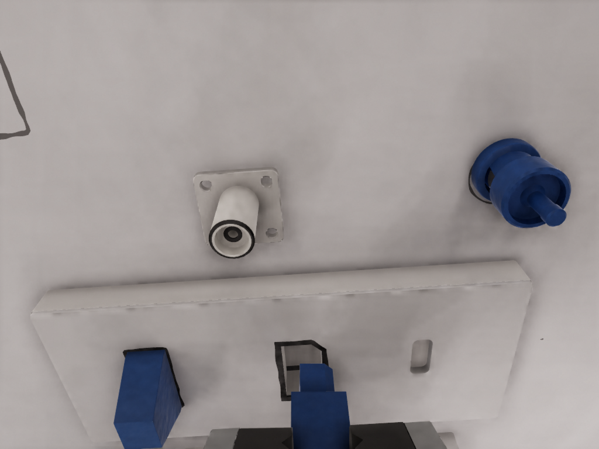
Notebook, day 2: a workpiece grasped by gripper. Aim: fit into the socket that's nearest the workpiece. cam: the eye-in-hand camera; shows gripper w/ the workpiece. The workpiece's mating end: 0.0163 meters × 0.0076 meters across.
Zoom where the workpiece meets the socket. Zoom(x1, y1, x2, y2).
zoom(200, 259, 390, 449)
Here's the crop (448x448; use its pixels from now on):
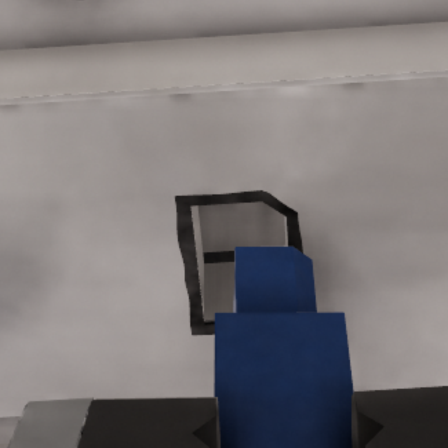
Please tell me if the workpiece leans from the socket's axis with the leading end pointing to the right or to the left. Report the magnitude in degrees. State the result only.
1 deg right
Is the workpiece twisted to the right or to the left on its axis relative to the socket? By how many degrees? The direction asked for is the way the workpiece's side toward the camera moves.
4 deg right
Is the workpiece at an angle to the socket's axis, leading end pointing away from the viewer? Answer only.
No
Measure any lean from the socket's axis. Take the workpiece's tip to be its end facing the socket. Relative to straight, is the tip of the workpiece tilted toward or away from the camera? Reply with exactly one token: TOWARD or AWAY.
TOWARD
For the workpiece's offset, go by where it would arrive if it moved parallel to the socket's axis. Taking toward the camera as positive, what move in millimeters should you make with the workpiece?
-0.7 mm
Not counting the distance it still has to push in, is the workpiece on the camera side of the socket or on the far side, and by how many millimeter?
On the camera side, 0.7 mm.
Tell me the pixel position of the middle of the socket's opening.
[243, 264]
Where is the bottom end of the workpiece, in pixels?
[271, 297]
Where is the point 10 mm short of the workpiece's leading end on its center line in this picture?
[275, 390]
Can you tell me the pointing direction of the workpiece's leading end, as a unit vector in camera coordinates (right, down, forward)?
[-0.01, -0.57, 0.82]
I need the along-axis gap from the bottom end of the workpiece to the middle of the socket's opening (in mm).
4.9
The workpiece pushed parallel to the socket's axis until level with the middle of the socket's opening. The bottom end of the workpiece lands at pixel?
[268, 259]
